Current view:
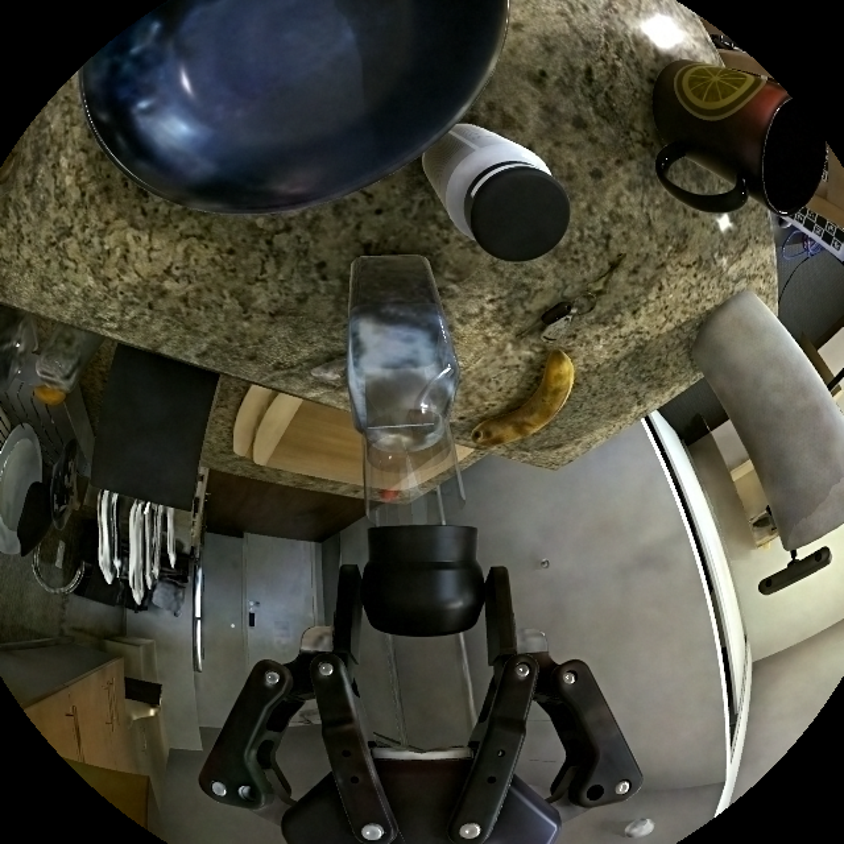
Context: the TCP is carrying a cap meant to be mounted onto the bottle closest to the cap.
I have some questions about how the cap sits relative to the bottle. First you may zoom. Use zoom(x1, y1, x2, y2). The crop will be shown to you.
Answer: zoom(310, 430, 520, 640)
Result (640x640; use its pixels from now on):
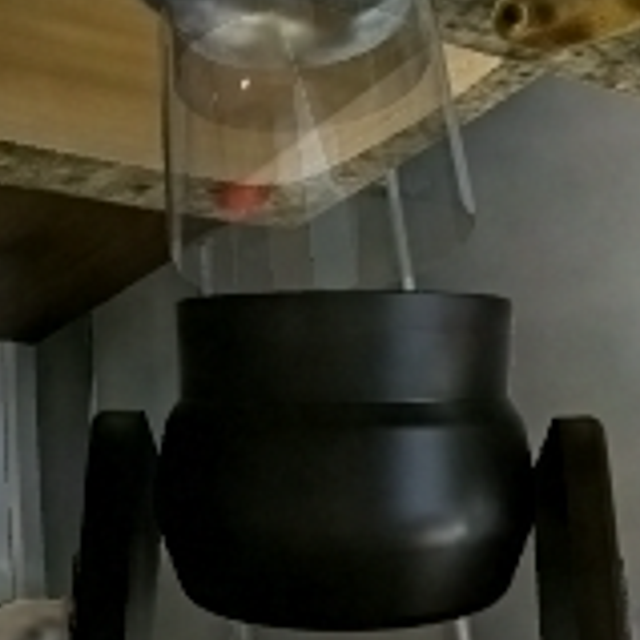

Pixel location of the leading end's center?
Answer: (344, 306)

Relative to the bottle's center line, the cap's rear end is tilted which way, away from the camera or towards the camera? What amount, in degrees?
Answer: 11° away

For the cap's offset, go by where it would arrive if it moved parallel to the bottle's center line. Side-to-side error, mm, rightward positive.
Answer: 2 mm

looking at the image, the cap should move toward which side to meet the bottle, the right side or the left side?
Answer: the left side

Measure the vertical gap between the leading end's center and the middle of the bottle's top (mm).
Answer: 8

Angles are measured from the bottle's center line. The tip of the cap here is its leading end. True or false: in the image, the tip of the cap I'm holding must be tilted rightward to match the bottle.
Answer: False

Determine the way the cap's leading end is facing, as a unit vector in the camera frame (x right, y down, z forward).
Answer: [0.00, -0.92, 0.39]

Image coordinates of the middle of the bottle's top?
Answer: (325, 255)

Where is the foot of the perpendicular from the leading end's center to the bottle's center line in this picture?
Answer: (331, 306)
